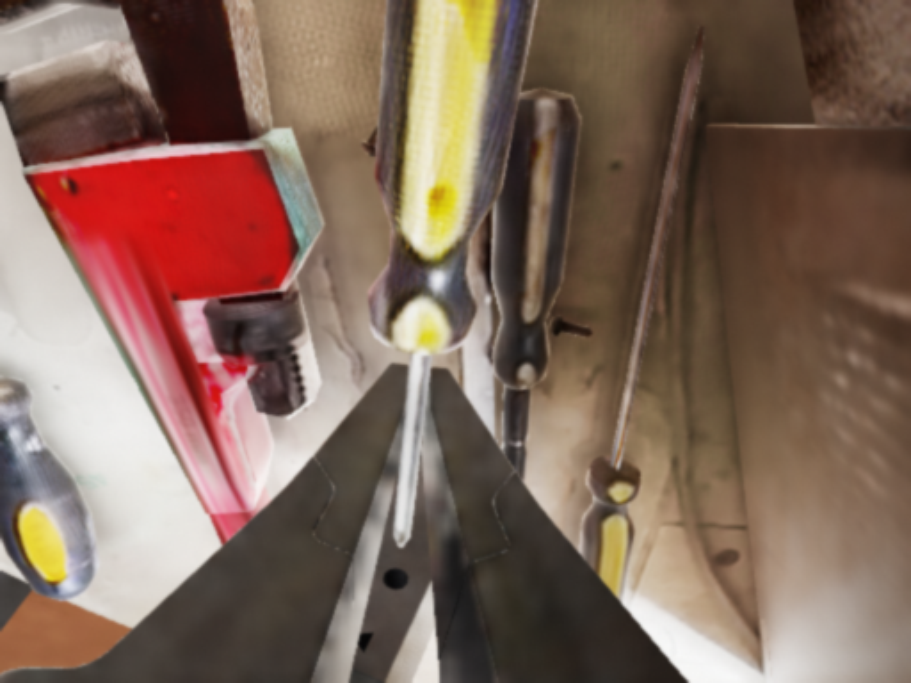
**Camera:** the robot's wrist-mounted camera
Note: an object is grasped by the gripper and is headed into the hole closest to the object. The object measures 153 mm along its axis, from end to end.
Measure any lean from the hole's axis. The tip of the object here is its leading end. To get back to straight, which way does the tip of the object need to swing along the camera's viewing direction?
Toward the camera
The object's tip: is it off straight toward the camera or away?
Away, by 5°.
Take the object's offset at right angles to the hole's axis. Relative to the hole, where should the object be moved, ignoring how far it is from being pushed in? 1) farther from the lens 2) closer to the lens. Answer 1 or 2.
2
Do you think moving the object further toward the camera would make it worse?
No
